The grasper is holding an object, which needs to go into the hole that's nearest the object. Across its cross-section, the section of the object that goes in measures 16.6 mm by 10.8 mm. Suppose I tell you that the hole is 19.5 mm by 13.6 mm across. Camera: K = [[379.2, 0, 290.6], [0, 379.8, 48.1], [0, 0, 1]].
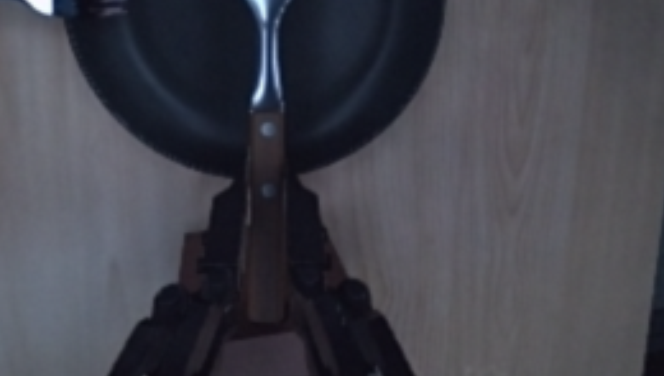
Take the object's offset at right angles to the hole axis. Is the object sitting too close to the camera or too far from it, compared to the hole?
Too close
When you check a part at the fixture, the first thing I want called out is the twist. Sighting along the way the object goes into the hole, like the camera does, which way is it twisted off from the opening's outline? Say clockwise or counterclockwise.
clockwise
